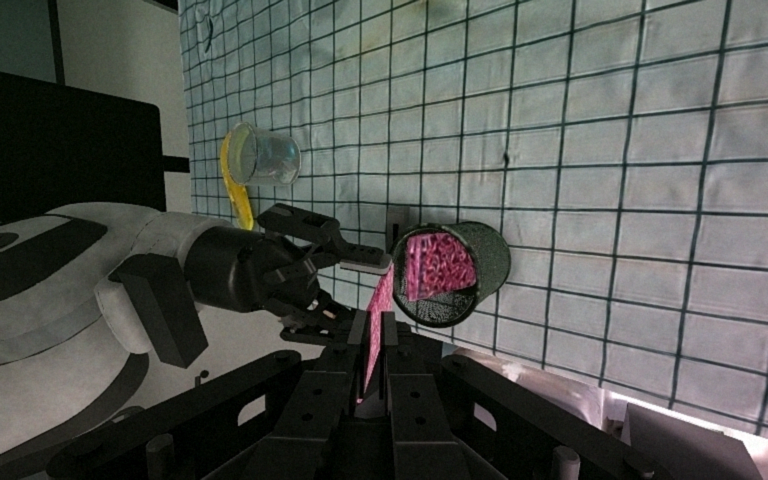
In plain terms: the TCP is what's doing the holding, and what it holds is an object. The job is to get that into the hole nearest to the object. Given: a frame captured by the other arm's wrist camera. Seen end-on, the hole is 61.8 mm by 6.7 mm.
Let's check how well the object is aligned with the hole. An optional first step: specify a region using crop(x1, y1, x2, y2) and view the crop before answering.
crop(330, 200, 490, 360)
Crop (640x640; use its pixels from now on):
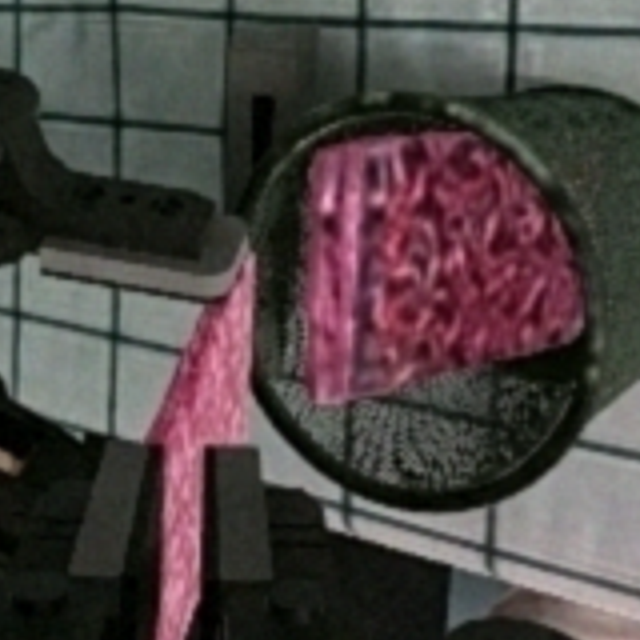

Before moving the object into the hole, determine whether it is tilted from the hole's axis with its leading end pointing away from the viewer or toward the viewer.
toward

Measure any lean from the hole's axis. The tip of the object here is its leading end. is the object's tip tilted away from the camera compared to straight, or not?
no

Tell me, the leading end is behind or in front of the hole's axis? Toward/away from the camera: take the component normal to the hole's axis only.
behind

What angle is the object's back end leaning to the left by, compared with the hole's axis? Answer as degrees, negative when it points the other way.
11

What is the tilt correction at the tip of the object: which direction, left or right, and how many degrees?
Left, 11°

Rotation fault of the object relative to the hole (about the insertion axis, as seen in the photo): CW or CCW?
CW

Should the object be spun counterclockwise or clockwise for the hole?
Counterclockwise
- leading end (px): [240, 355]
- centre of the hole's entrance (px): [259, 205]
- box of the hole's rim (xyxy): [245, 93, 275, 311]
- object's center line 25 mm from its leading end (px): [211, 430]
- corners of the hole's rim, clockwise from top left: [250, 93], [275, 94], [269, 311], [245, 310]

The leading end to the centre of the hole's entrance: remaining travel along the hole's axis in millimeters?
Unclear at this size: probably 48 to 84 mm. A closer look would settle it.
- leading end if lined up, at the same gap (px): [255, 304]
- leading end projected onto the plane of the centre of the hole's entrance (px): [248, 246]
